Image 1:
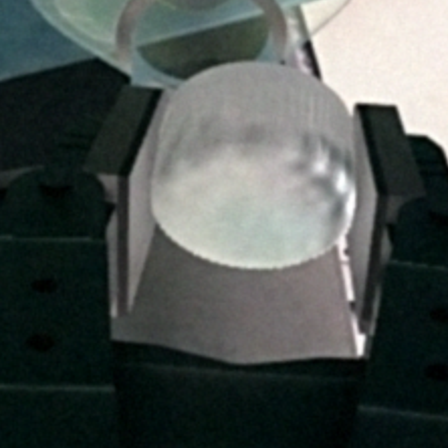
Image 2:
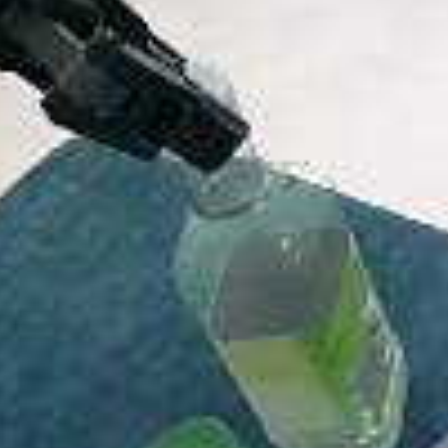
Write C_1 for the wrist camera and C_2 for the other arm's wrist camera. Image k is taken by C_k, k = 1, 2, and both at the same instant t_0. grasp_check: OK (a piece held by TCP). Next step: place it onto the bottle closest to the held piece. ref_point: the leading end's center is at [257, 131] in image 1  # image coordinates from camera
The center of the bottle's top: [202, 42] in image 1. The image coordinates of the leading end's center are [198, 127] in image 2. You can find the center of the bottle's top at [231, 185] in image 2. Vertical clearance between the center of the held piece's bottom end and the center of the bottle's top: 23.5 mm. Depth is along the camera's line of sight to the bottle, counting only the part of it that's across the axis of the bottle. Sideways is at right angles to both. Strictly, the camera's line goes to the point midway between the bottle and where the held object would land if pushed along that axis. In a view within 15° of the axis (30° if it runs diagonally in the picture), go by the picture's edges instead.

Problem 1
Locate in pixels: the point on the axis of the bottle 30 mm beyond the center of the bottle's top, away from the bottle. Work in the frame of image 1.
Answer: [211, 162]
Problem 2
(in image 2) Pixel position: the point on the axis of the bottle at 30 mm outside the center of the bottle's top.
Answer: [200, 122]
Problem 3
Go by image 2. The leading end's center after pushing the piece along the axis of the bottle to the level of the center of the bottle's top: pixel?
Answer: [221, 176]
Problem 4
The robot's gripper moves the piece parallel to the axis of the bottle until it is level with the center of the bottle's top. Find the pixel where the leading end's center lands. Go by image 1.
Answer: [245, 40]
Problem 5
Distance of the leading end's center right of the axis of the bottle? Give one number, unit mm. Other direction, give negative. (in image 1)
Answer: 8
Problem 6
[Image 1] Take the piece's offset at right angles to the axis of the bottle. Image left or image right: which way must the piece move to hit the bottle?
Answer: Image left
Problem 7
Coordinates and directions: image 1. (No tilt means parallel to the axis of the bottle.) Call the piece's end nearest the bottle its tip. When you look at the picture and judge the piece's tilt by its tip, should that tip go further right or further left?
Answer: The tip should go further left.
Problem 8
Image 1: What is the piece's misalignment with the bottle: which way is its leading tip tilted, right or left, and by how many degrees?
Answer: Right, 9 degrees
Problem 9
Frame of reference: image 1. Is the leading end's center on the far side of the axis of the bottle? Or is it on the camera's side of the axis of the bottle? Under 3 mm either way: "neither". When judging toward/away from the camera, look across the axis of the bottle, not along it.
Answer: neither
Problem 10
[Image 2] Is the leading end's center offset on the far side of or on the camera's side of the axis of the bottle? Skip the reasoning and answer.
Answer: Far side
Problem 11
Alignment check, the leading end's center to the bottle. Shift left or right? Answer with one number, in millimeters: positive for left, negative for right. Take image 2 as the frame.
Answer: -2
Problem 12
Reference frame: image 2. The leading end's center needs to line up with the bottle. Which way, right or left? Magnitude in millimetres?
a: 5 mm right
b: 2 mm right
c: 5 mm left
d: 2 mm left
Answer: b
